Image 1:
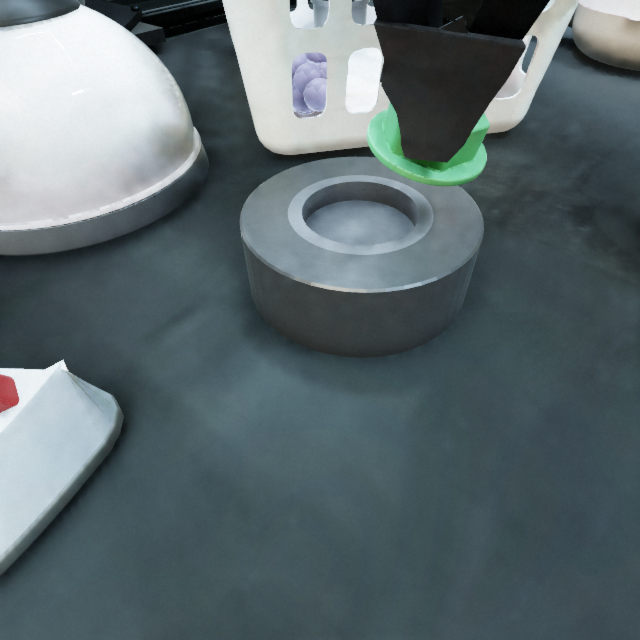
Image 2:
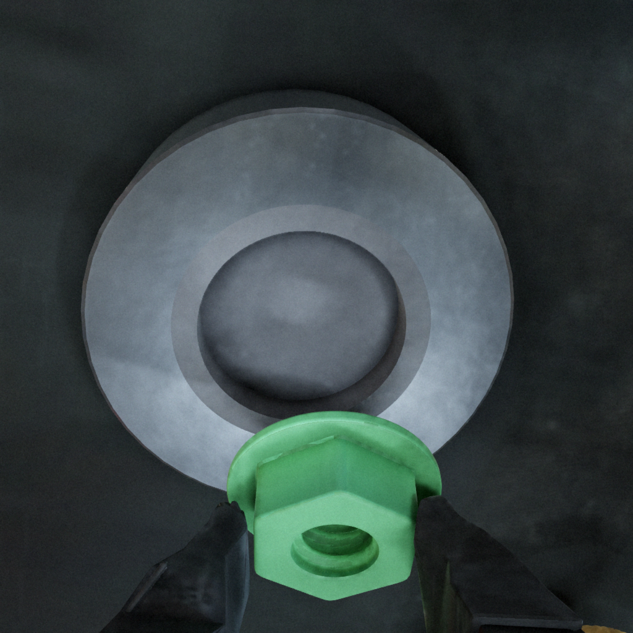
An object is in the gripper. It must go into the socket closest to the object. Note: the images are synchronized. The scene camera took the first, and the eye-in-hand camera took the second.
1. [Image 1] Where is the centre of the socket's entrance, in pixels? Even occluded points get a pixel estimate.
[360, 210]

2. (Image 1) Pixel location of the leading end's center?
[425, 147]

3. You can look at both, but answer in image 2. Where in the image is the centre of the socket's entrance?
[302, 331]

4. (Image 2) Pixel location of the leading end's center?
[333, 484]

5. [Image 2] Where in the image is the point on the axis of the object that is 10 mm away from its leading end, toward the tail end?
[334, 537]

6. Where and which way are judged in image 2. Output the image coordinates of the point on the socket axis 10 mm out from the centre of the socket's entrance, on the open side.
[306, 357]

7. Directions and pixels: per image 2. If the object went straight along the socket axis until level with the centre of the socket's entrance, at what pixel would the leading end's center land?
[322, 411]

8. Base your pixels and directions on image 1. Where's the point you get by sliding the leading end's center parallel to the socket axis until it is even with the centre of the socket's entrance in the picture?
[414, 215]

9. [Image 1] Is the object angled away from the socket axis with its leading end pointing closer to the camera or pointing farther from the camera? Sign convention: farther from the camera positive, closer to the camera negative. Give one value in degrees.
8

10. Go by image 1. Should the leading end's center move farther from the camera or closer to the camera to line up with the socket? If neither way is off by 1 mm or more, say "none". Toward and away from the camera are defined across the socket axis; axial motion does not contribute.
none

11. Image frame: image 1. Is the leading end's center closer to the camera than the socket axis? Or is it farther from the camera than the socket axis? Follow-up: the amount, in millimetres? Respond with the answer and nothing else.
1 mm closer

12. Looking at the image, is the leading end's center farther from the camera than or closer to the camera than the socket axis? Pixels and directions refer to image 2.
farther
